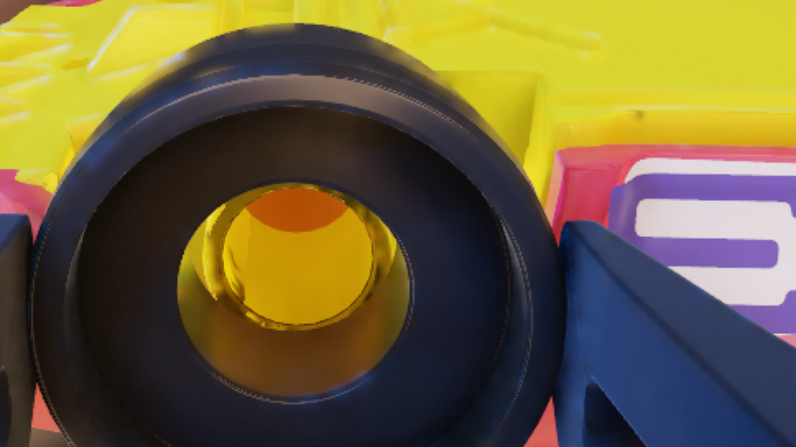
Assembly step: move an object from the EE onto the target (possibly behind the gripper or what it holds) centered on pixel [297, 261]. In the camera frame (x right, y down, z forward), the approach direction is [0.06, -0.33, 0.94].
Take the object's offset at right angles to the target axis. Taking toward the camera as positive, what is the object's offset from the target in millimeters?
4.7 mm

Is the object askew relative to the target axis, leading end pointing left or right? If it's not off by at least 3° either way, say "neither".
neither

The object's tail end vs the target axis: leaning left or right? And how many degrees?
0°

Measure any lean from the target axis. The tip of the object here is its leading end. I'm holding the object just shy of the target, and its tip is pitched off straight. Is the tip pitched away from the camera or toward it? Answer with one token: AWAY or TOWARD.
AWAY

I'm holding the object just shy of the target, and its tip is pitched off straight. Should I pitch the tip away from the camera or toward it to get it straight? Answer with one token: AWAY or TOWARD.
TOWARD

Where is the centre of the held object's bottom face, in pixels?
(291,233)

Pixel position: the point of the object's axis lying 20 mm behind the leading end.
(293,316)

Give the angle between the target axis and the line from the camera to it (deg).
24°

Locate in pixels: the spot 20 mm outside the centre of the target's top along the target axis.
(298,352)

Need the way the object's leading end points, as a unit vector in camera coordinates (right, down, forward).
[0.05, -0.29, 0.95]

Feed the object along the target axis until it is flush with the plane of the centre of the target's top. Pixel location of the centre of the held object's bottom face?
(291,220)

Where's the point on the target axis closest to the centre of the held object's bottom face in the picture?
(297,275)
